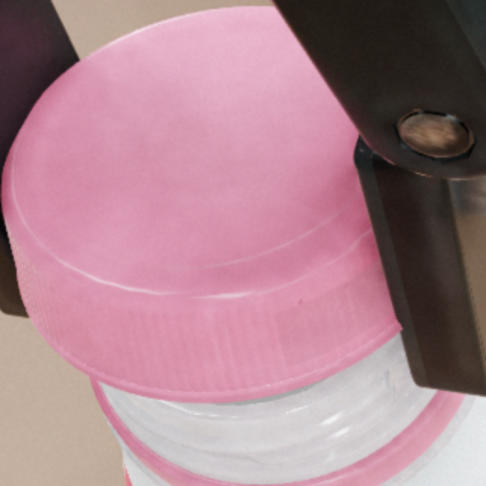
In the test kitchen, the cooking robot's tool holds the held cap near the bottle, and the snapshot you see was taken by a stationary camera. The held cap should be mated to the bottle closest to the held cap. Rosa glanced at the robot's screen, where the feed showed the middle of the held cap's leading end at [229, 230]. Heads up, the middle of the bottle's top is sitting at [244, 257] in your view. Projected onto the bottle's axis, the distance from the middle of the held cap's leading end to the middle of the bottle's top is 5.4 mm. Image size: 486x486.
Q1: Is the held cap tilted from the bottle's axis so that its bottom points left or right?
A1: left
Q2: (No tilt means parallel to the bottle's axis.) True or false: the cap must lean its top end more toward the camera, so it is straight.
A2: True
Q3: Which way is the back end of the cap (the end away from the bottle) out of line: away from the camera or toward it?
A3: Away from the camera
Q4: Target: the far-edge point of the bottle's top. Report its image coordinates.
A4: [178, 127]
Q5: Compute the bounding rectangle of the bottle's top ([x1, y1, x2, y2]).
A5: [74, 106, 429, 425]
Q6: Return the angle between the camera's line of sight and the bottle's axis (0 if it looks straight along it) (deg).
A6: 31
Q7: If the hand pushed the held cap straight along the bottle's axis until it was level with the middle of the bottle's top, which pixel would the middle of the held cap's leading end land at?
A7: [243, 257]
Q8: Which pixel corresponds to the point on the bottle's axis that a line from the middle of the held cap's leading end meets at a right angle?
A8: [230, 230]
